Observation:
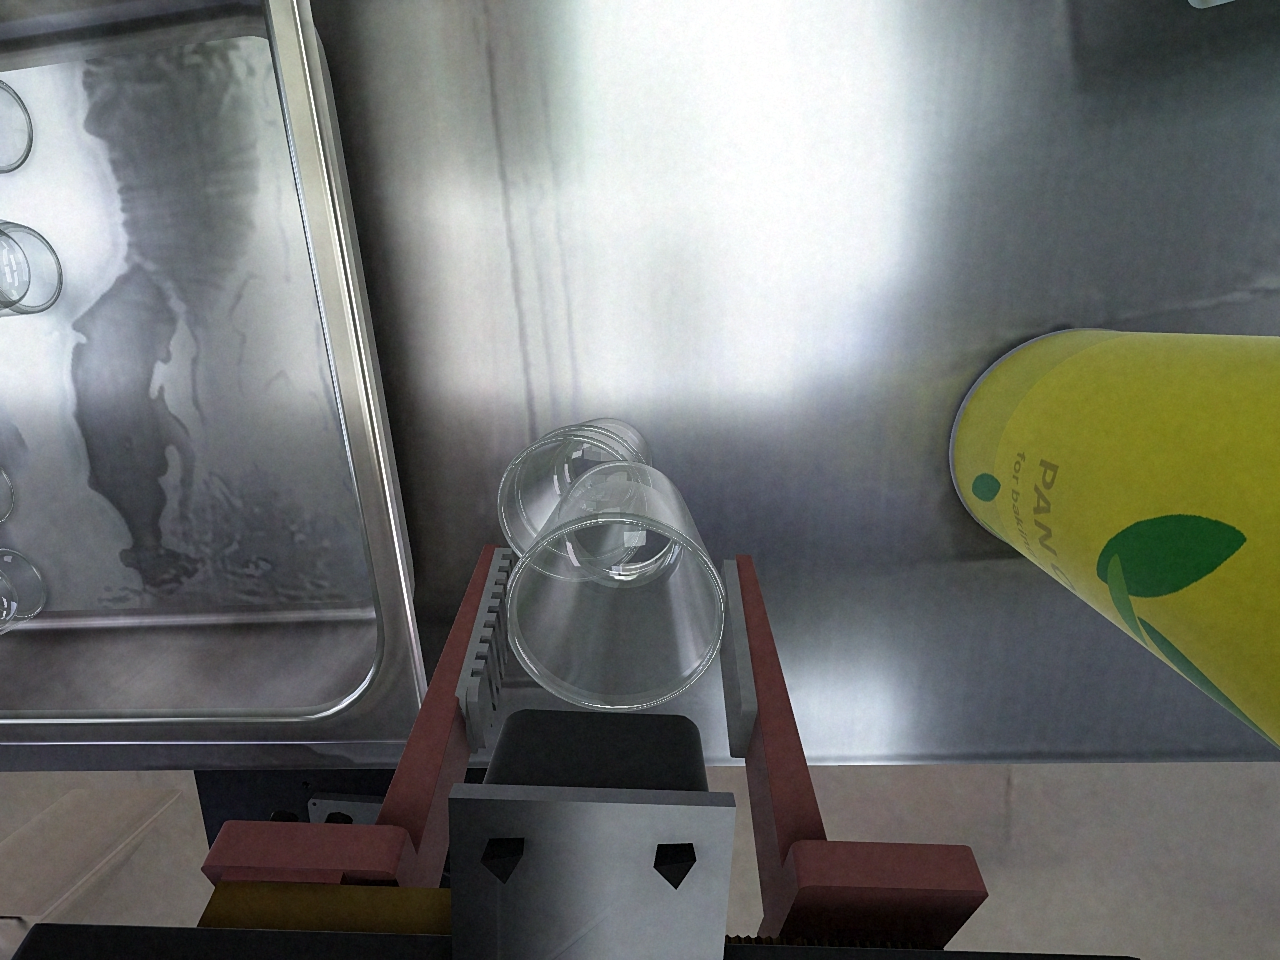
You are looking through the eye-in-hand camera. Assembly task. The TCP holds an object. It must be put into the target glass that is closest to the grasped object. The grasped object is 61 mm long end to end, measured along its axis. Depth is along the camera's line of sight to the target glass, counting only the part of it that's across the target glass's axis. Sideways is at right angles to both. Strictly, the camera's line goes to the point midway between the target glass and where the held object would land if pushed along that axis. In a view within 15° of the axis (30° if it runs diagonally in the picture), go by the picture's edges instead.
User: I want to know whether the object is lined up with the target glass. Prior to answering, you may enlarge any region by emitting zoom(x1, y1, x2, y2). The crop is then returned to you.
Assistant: zoom(450, 330, 880, 760)
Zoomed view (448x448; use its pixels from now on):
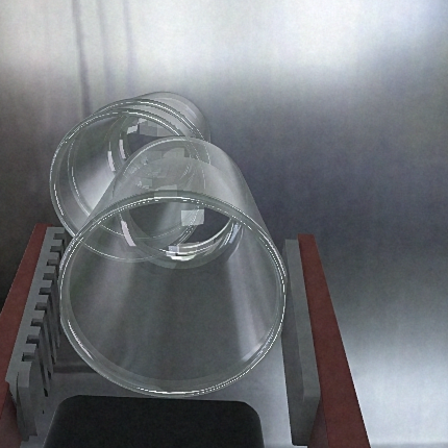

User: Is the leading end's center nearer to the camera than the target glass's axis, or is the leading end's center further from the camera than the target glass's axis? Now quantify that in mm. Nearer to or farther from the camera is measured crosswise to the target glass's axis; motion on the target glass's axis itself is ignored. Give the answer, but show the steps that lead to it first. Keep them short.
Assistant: Leading end at [180, 196], target glass at [126, 188]
Gap along the axis ≈ 11.2 mm
Pushed straight in, it lands at [185, 186]
Its miss has a component of 31.7 px nearer to the camera
Scale that way ≈ 2.94 px/mm
Offset = 31.7 / 2.94 = 10.8 mm
Answer: 10.8 mm nearer

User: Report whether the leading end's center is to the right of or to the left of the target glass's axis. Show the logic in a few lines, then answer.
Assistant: Leading end at [180, 196], target glass at [126, 188]
Gap along the axis ≈ 11.2 mm
Pushed straight in, it lands at [185, 186]
Its miss has a component of 49.5 px to the right
Scale that way ≈ 3.11 px/mm
Offset = 49.5 / 3.11 = 15.9 mm
Answer: right

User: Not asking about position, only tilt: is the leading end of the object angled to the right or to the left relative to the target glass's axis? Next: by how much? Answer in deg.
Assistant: 8 deg left

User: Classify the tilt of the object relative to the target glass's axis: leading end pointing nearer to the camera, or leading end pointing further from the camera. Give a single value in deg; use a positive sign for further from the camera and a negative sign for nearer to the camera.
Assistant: -2

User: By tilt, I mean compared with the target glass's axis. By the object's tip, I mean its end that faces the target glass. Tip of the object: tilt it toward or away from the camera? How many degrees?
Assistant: Away, 2°

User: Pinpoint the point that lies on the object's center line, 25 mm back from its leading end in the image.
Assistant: [177, 233]

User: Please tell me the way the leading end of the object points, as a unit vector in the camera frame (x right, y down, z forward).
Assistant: [0.01, -0.34, 0.94]

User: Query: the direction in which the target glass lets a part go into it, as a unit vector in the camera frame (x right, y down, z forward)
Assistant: [0.11, -0.24, 0.97]

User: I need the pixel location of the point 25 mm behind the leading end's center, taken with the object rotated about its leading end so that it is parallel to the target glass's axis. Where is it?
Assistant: [168, 224]
